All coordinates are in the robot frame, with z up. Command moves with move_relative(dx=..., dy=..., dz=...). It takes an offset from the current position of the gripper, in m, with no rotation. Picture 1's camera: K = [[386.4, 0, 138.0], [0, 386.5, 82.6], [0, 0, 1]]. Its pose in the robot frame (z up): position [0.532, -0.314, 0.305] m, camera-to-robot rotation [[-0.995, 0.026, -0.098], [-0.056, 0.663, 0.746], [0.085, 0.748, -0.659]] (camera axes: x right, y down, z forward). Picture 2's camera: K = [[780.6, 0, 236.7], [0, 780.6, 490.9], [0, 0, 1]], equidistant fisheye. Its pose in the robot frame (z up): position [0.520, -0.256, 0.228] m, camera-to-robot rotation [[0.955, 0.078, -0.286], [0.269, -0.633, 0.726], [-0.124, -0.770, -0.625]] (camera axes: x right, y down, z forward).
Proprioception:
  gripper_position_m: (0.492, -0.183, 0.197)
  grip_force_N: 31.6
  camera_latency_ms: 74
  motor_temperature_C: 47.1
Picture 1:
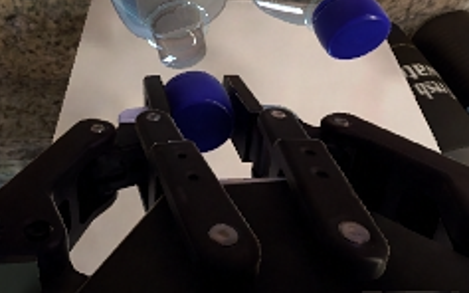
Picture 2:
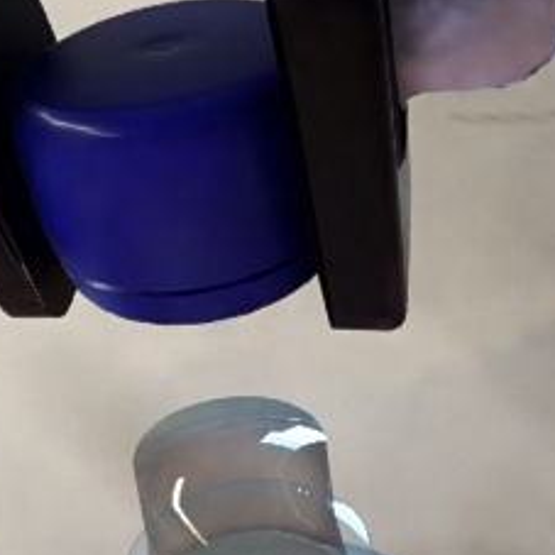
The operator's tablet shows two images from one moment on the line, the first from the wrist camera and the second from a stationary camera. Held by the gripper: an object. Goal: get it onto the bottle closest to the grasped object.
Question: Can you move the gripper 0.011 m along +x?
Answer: move_relative(dx=0.011, dy=0.000, dz=0.000)
